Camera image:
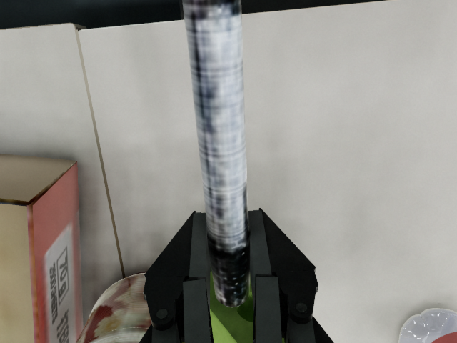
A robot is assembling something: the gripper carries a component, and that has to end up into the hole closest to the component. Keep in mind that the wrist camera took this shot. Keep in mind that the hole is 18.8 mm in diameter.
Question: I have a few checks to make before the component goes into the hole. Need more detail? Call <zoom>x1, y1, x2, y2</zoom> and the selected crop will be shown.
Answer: <zoom>170, 153, 360, 343</zoom>
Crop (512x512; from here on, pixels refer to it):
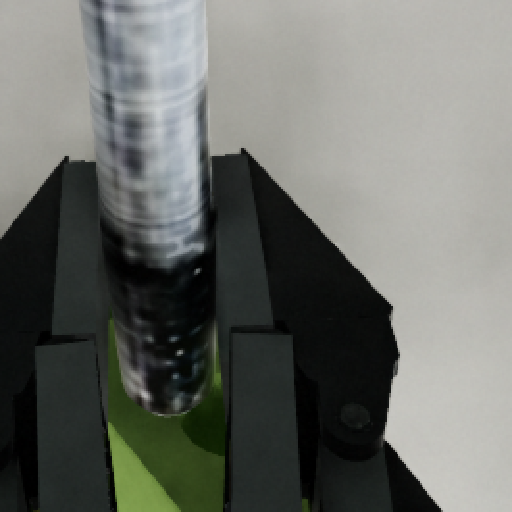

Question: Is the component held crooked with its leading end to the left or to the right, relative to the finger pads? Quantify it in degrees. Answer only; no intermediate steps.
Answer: right, 1°

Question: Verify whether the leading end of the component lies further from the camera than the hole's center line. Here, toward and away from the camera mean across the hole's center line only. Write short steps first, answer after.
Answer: Leading end at (169, 385), hole at (226, 413)
Gap along the axis ≈ 9.4 mm
Pushed straight in, it lands at (164, 419)
Its miss has a component of 18.5 px nearer to the camera
Scale that way ≈ 4.38 px/mm
Offset = 18.5 / 4.38 = 4.2 mm
Answer: no

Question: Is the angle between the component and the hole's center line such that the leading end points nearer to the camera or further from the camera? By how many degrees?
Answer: further, 2°

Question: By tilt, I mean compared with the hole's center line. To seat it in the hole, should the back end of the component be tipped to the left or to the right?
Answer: right

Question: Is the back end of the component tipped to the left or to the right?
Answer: left
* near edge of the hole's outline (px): (220, 456)
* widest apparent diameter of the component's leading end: 83 px
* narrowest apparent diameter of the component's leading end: 67 px
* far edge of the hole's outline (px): (232, 374)
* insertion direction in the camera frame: [-0.10, 0.84, 0.53]
